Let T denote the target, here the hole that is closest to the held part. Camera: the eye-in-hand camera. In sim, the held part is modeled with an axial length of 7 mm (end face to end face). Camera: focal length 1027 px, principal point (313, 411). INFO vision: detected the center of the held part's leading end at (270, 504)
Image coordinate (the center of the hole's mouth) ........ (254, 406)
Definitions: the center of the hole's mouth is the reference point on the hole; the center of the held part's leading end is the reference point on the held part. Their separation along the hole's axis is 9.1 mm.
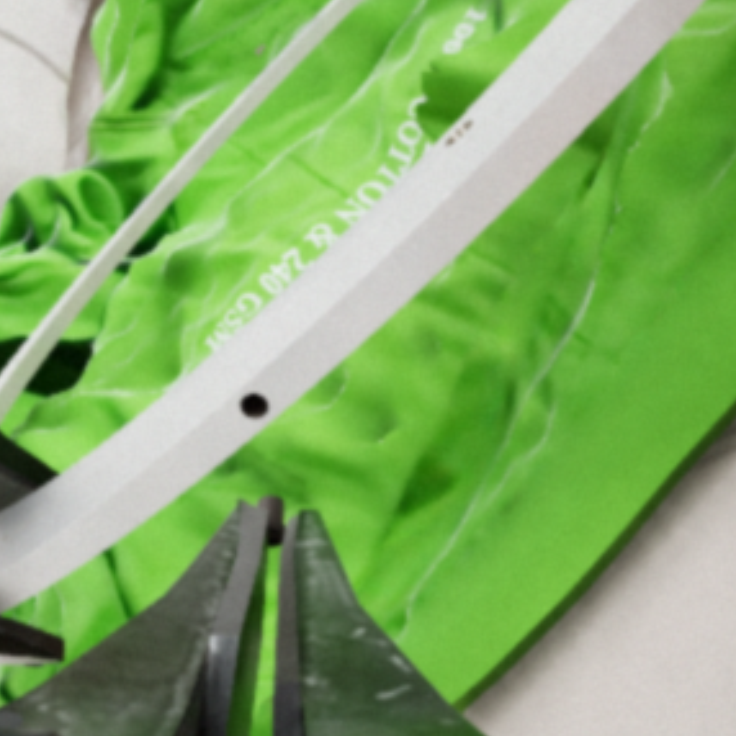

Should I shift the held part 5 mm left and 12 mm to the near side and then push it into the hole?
No. Swing the held part's back end 5° left and 9° to the near side, pivoting on its leading end. Then make that move, and slide it straight in.
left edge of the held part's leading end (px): (257, 503)
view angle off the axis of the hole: 30°
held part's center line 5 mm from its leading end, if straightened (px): (268, 523)
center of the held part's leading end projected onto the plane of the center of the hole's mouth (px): (275, 472)
